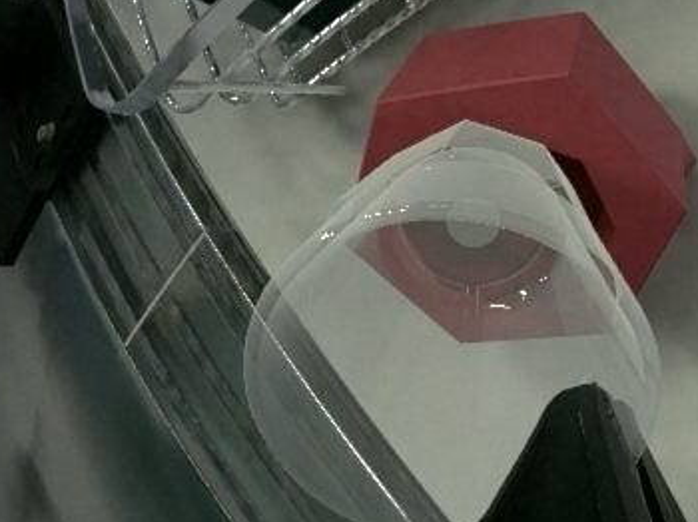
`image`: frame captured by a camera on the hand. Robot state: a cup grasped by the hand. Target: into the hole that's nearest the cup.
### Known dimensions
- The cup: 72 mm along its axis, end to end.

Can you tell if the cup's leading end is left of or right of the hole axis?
Left
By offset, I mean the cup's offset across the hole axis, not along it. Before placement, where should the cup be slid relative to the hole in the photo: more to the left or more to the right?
It should be slid more to the right.
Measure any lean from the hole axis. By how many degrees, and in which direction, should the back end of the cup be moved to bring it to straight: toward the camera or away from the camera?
13°, away from the camera
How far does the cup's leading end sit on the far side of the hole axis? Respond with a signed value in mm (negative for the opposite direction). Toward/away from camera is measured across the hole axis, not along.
-8
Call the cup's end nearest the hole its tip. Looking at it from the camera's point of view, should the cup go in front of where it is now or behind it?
behind
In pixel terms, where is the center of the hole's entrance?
[505, 227]
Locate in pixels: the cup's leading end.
[474, 217]
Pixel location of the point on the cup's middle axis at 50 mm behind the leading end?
[458, 329]
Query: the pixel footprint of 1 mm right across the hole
3.9
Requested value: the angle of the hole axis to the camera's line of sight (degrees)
37 degrees
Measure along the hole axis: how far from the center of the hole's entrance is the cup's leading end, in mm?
11 mm
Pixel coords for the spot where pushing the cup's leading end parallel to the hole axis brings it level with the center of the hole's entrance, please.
[482, 193]
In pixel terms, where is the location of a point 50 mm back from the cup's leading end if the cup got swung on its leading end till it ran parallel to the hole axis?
[425, 372]
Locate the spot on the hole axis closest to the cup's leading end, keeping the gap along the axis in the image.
[498, 252]
